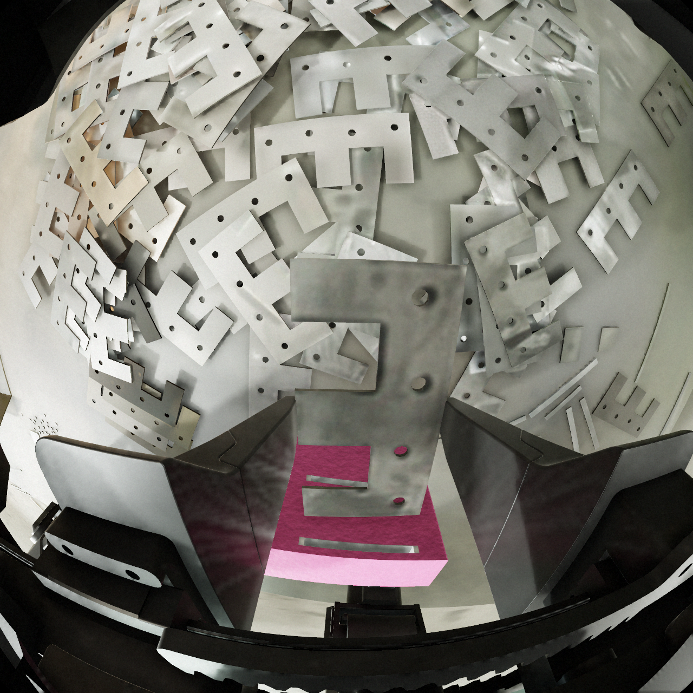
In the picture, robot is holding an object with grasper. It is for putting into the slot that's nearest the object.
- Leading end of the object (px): (362, 515)
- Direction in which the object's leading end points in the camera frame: [-0.02, 0.92, 0.39]
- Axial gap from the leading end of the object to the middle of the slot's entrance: 21 mm
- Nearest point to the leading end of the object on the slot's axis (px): (371, 520)
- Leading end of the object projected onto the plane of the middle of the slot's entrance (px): (352, 542)
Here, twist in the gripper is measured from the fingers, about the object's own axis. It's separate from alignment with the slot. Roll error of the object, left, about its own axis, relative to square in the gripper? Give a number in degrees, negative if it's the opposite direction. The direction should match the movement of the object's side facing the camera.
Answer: 0
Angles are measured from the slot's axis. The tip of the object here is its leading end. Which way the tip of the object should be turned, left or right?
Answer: It should be turned to the left.
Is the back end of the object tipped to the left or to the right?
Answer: left
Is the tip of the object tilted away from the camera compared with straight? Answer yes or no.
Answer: yes
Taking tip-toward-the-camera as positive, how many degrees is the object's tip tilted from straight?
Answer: -4 degrees
